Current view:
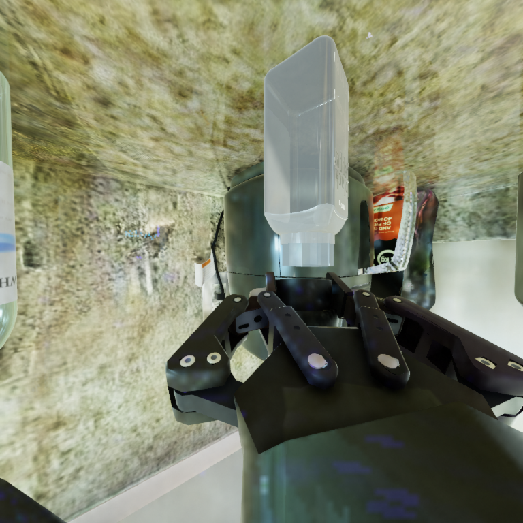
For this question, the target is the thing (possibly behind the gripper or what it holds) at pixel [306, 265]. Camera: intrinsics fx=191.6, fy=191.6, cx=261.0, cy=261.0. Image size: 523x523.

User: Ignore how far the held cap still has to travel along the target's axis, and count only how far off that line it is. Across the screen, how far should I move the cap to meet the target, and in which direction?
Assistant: 4.1 mm to the right
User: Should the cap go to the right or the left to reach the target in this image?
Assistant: The right
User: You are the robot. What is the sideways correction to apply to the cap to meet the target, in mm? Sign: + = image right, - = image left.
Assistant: +4.1 mm
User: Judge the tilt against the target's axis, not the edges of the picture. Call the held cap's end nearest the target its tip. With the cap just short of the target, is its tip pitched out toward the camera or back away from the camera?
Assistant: Back away from the camera
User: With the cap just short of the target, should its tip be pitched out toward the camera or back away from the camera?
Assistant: Out toward the camera
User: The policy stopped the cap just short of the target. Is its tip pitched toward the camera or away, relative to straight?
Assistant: Its tip is pitched away from the camera.
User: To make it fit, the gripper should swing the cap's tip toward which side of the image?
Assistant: Right
